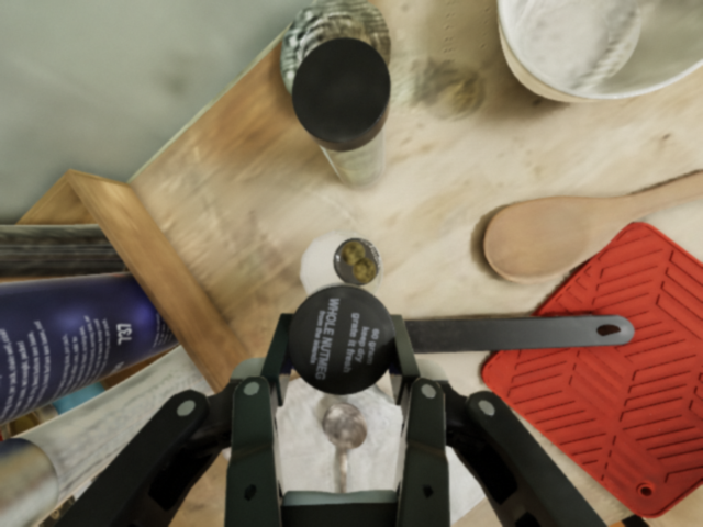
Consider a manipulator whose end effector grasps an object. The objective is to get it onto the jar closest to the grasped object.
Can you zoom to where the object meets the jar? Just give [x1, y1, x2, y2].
[190, 190, 470, 470]
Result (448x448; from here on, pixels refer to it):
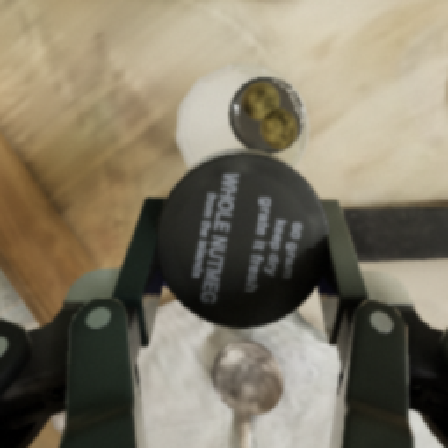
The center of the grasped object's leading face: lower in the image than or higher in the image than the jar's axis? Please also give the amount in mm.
29.9 mm lower
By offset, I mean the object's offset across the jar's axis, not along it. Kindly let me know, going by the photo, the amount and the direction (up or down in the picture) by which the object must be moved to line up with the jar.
Up, 29.9 mm
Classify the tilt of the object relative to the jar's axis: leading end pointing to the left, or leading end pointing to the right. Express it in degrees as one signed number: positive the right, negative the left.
-12
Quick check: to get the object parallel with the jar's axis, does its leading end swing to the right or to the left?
Right
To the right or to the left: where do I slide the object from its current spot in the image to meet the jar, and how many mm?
To the left, 2.5 mm
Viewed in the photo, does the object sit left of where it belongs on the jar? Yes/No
No
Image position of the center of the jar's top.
[239, 131]
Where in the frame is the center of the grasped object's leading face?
[242, 227]
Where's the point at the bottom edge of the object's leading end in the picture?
[242, 306]
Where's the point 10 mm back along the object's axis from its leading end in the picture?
[243, 237]
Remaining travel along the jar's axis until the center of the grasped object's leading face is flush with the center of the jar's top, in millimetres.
Unclear when looking along the axis: probably 0 to 13 mm. A side view would settle it.
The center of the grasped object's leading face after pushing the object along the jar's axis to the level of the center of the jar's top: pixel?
[246, 219]
